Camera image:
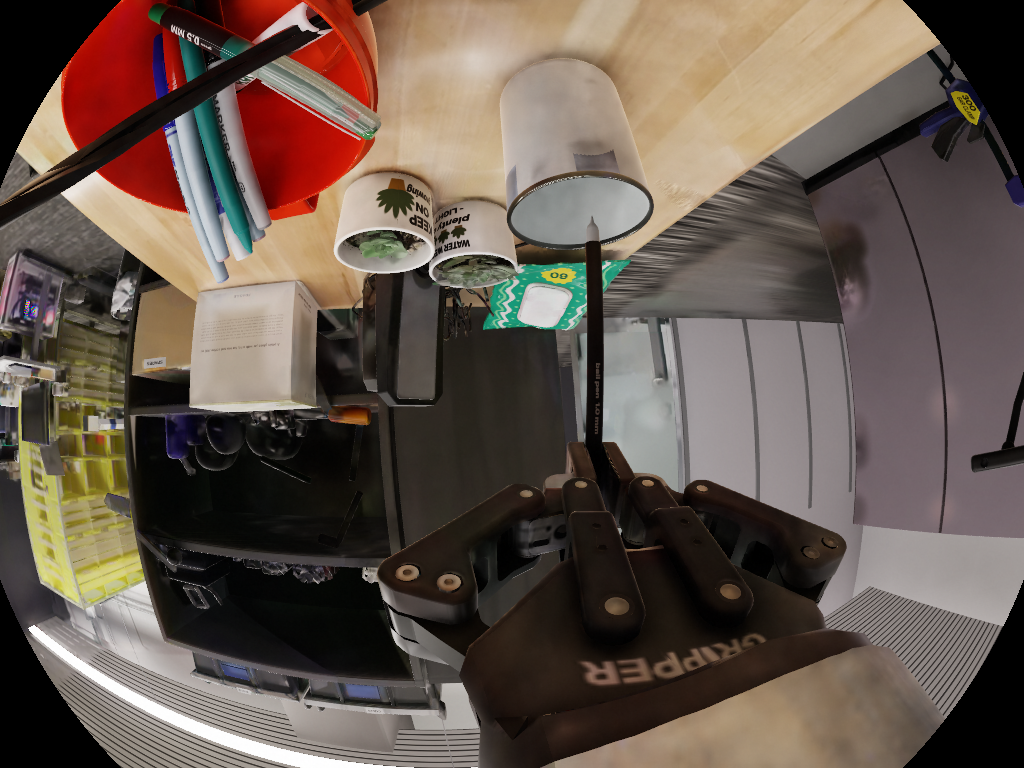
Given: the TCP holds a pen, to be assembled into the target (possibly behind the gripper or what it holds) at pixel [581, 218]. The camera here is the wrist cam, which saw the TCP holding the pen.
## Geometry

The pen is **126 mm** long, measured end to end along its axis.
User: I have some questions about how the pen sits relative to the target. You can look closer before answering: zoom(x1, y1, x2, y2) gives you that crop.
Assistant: zoom(500, 80, 750, 330)
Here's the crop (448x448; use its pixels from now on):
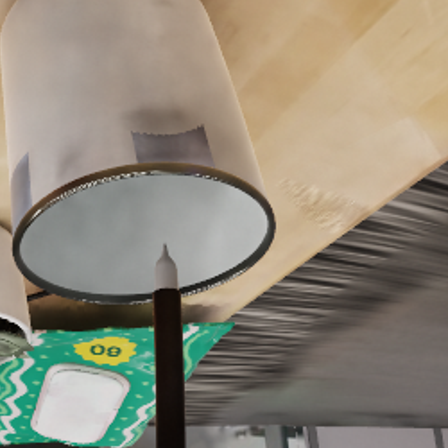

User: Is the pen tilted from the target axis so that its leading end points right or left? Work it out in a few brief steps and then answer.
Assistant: Leading end at (164, 243)
50 mm back along its center line: (170, 423)
If it were straight, that would be at (192, 421)
The difference has a component of 21.9 px left
At about 4.06 px/mm, that's 21.9 / 4.06 = 5.4 mm
Its rear end leans asin(5.4 / 50) = 6° that way, so its leading end points right
Final answer: right

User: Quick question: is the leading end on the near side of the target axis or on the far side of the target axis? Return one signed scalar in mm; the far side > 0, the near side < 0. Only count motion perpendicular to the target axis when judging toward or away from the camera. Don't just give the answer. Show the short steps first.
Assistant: Leading end at (164, 243), target at (146, 248)
Gap along the axis ≈ 3.6 mm
Pushed straight in, it lands at (162, 232)
Its miss has a component of 13.6 px to the near side
Scale that way ≈ 1.82 px/mm
Offset = 13.6 / 1.82 = 7.5 mm
Final answer: -7.5

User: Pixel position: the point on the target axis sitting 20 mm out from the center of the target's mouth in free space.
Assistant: (156, 311)

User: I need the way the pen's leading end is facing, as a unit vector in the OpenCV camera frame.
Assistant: [0.02, -1.00, 0.05]

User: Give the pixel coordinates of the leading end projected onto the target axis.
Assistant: (147, 259)
